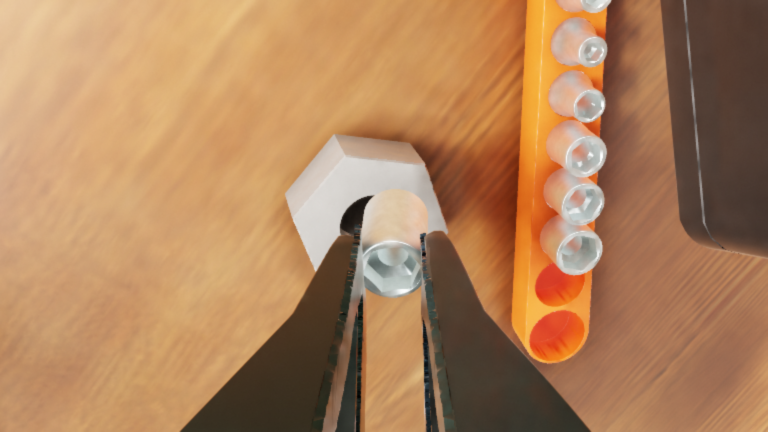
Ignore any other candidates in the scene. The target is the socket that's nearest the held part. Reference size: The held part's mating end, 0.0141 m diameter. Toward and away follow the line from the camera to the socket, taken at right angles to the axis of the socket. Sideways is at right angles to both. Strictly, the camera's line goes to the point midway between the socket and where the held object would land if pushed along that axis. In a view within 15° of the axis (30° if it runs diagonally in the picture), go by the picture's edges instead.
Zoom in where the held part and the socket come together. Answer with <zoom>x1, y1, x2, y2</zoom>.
<zoom>220, 80, 460, 320</zoom>
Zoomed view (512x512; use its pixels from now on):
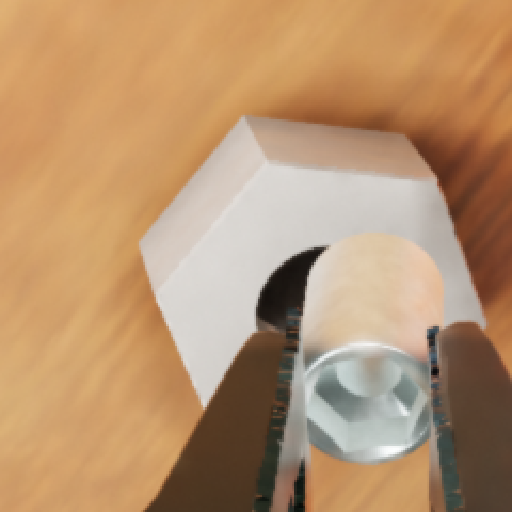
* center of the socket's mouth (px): (326, 312)

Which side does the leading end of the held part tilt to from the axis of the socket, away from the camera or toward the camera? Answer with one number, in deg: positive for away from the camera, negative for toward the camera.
-2

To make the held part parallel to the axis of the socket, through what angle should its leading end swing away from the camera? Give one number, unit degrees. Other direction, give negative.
2
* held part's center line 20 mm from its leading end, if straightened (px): (424, 374)
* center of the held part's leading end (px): (375, 288)
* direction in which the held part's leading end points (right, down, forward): [0.04, -0.53, 0.84]
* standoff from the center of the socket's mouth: 0.019 m
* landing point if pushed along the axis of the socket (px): (336, 220)

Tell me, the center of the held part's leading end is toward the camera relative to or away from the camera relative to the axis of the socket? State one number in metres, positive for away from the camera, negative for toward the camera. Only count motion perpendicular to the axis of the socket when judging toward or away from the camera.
-0.009

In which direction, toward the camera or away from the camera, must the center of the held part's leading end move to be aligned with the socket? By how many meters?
away, 0.009 m
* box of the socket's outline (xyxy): [255, 245, 395, 376]
